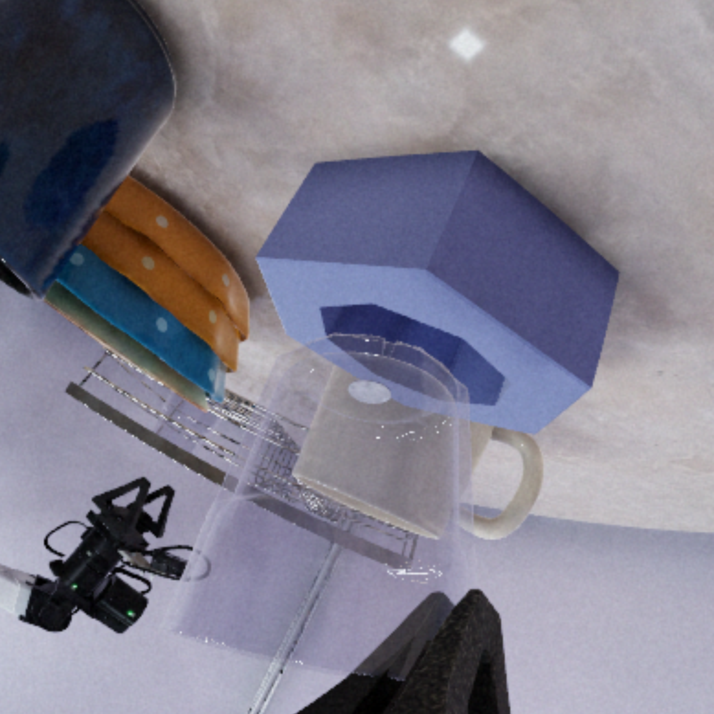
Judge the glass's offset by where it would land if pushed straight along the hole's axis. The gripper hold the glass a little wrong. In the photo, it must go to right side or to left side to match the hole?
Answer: Right side

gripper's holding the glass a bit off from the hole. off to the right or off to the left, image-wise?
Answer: to the left

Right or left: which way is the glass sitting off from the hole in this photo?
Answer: left

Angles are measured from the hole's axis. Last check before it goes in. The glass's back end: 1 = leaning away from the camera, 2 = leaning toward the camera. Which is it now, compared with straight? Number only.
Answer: 2

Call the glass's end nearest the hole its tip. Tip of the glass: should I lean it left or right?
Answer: Right.
